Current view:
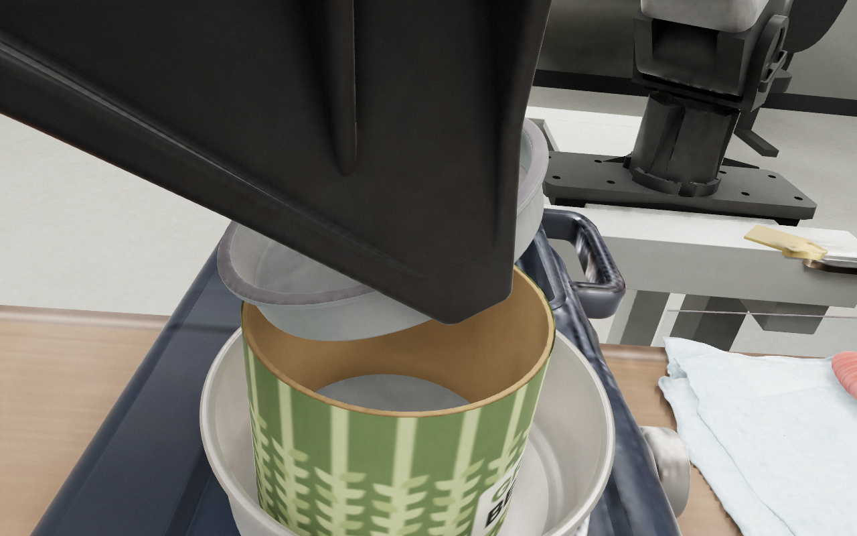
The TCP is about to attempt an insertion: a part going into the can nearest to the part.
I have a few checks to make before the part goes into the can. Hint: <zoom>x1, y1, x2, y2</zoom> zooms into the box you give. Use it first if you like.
<zoom>160, 0, 670, 510</zoom>
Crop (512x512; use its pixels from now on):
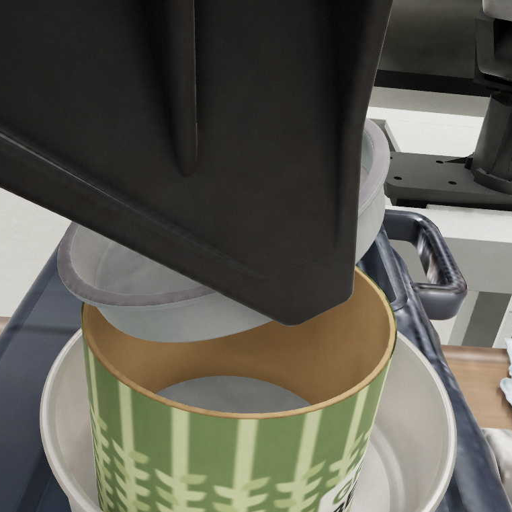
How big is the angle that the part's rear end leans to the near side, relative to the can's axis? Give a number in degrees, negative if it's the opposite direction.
4
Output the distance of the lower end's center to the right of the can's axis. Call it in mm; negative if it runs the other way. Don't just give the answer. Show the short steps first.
Lower end at (236, 234), can at (242, 303)
Gap along the axis ≈ 14.2 mm
Pushed straight in, it lands at (232, 294)
Its miss has a component of 10.9 px left
Scale that way ≈ 4.85 px/mm
Offset = 10.9 / 4.85 = 2.2 mm
=> -2.2
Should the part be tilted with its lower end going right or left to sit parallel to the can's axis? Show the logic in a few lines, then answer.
Lower end at (236, 234)
10 mm back along its center line: (217, 191)
If it were straight, that would be at (239, 187)
The difference has a component of 21.2 px left
At about 5.38 px/mm, that's 21.2 / 5.38 = 3.9 mm
Its rear end leans asin(3.9 / 10) = 23° that way, so its lower end points right
=> left
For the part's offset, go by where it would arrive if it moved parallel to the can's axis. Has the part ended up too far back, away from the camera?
Yes
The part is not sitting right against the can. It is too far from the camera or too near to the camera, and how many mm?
Too far from the camera, by 3.0 mm.
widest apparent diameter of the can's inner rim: 299 px
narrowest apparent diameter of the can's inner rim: 179 px
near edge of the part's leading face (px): (232, 336)
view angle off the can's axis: 54°
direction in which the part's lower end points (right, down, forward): [0.31, 0.77, 0.56]
